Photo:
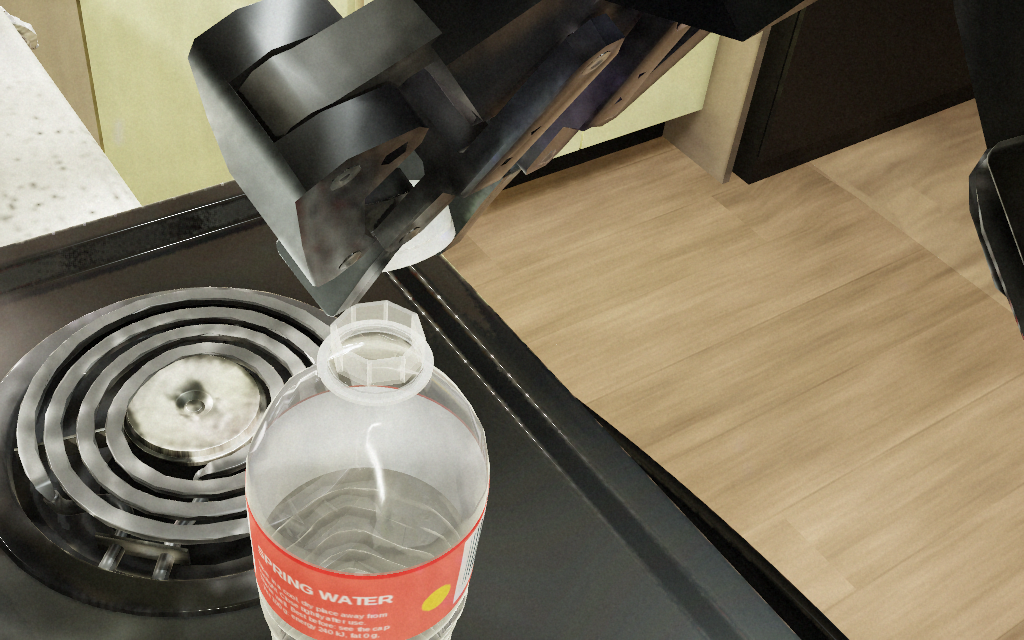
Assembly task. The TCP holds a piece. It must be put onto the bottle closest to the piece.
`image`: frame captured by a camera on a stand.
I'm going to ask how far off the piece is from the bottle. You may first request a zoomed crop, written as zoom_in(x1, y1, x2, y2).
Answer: zoom_in(260, 170, 500, 410)
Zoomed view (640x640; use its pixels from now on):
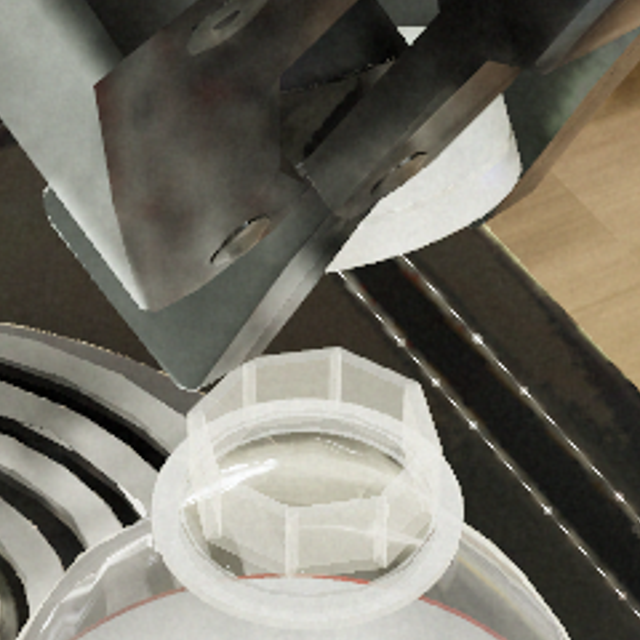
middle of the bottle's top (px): (315, 429)
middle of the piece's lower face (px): (363, 208)
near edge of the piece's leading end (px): (344, 273)
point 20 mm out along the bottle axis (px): (320, 262)
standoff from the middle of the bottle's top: 27 mm
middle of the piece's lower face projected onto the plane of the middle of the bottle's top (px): (355, 433)
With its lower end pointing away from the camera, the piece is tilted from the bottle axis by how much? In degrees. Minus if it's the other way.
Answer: -20
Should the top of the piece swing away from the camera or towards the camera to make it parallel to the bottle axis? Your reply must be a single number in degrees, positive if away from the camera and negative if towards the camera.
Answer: -20
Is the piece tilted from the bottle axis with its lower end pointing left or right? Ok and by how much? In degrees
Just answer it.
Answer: right, 18°
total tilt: 26°
